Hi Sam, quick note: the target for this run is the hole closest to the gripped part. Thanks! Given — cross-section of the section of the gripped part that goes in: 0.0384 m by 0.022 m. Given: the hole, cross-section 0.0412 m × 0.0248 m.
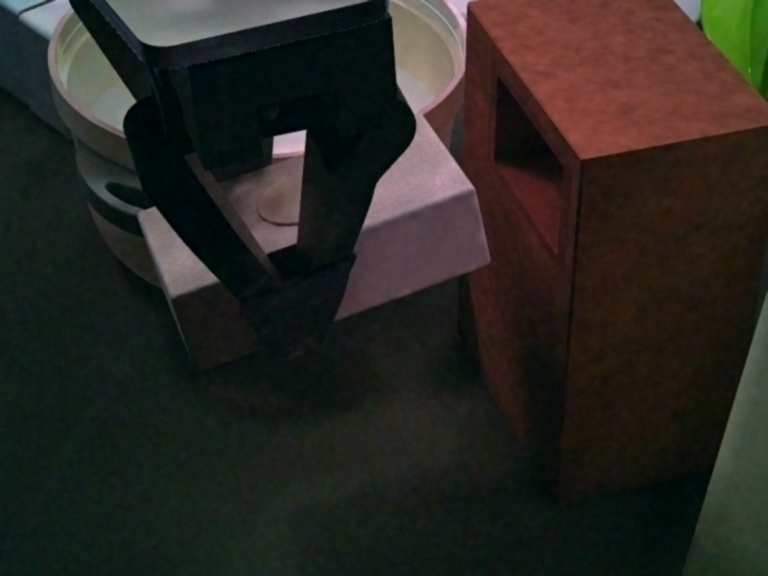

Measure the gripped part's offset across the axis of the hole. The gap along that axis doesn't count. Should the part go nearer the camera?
Yes
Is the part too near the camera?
No
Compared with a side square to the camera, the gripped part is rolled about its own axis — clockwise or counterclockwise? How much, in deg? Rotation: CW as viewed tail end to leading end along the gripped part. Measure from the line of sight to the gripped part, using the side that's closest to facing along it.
34 deg clockwise
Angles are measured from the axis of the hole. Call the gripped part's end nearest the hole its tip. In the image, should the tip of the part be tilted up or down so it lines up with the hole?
down
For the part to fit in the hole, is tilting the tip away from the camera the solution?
Yes
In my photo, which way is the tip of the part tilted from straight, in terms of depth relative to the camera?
Toward the camera
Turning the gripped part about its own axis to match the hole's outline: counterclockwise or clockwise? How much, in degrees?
4 deg clockwise
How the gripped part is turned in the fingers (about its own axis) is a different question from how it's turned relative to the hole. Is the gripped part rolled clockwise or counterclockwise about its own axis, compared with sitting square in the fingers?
Counterclockwise
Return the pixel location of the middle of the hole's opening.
x=527, y=164
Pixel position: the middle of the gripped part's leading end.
x=456, y=186
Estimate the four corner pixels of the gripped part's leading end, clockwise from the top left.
x=420, y=109, x=476, y=187, x=492, y=265, x=437, y=185
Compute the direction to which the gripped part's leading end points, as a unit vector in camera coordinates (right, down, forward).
[0.93, -0.34, 0.13]
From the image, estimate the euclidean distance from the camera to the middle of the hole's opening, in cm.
43.8 cm
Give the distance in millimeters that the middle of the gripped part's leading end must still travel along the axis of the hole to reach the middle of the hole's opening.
17.1 mm
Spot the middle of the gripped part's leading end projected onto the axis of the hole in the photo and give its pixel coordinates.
x=458, y=176
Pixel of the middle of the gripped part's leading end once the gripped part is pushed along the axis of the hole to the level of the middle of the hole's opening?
x=524, y=173
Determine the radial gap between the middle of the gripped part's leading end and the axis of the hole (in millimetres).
3.7
